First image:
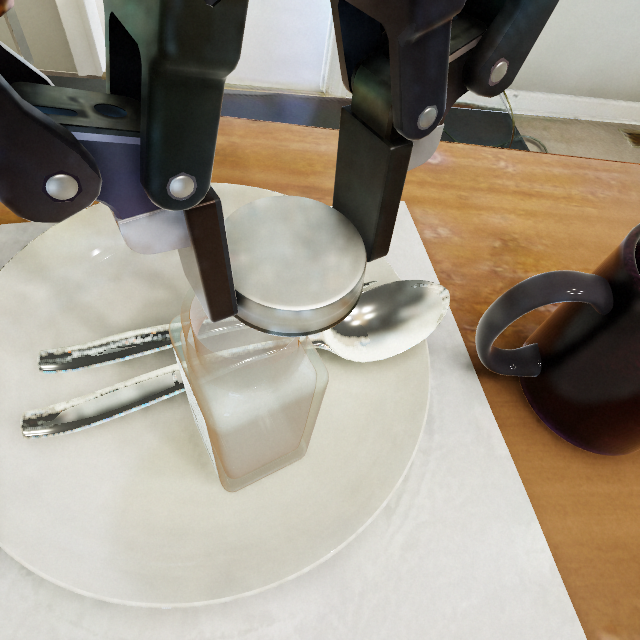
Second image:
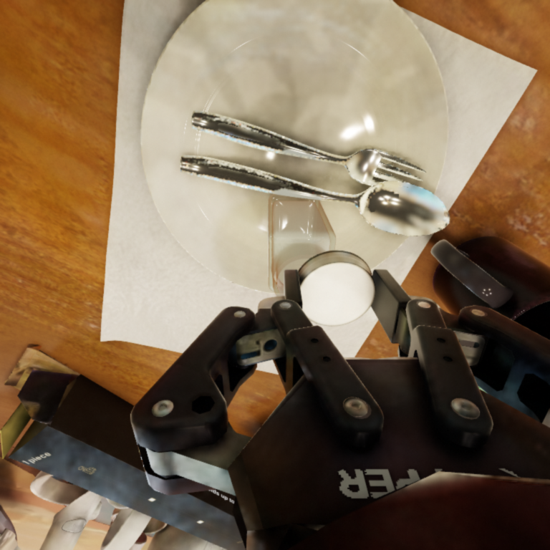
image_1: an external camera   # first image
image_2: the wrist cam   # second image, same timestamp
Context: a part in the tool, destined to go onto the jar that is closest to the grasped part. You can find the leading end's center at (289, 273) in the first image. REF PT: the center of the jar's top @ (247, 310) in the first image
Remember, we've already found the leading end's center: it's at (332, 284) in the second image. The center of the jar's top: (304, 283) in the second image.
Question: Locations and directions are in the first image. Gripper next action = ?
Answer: Move the part 12 mm left and 9 mm to the near side. Then guide it straight on.
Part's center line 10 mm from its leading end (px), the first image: (291, 250)
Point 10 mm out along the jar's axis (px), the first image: (246, 290)
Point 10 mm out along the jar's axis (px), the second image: (306, 292)
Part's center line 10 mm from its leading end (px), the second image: (335, 295)
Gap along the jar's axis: 6 mm
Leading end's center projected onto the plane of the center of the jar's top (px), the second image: (330, 278)
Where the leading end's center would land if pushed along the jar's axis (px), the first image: (287, 286)
